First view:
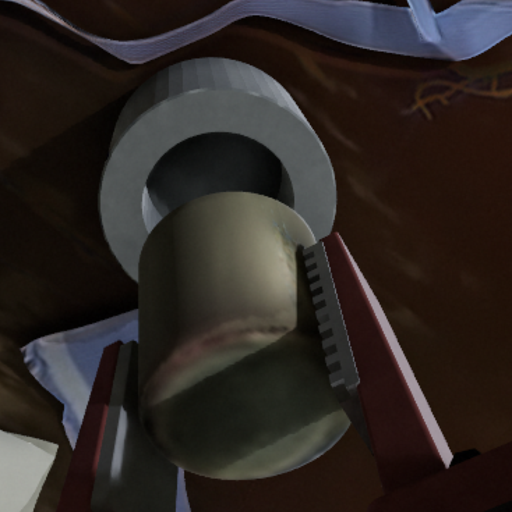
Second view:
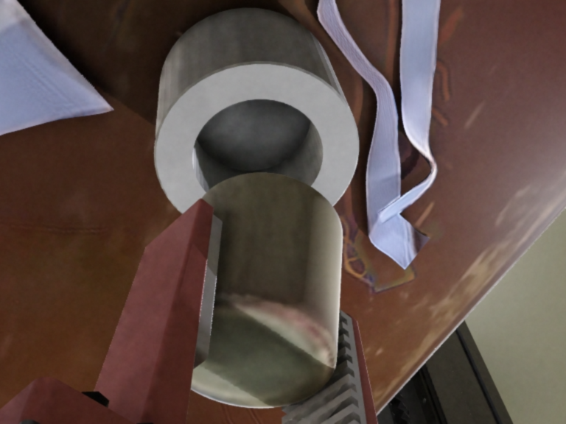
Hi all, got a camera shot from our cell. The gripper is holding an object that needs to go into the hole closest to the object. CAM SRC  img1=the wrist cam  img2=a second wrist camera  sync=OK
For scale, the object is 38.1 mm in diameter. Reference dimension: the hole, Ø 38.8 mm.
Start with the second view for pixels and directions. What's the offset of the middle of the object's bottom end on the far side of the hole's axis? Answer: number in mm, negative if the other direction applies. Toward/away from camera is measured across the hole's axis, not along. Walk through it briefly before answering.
The second view: leading end at (268, 228), hole at (258, 158)
The first view: leading end at (228, 262), hole at (218, 205)
Let g be the gap along the axis, d the offset away from the second view's camera, and s the offset to the right in the second view
s ≈ -0.4 mm
In the second view it looks 18.0 mm out along the axis: 0.52 g + 0.85 d = 18.0
In the first view it looks 0.2 mm across the axis (right is positive): 0.96 d + 0.27 s = 0.2
Solving: g = 34.1 mm, d = 0.3 mm
Answer: 0.3

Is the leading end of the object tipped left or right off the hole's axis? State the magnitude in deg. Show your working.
Leading end at (268, 228)
30 mm back along its center line: (252, 319)
If it were straight, that would be at (281, 310)
The difference has a component of 30.3 px left
At about 4.54 px/mm, that's 30.3 / 4.54 = 6.7 mm
Its rear end leans asin(6.7 / 30) = 13° that way, so its leading end points right
Answer: 13 deg right

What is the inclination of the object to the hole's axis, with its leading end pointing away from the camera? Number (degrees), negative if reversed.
-4
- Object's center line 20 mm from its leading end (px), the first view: (238, 326)
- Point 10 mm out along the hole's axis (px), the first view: (220, 219)
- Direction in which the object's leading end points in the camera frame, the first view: [-0.10, -0.53, 0.84]
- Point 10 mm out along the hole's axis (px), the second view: (261, 176)
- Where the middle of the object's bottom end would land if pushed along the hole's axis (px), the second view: (257, 159)
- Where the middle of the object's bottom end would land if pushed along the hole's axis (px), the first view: (219, 207)
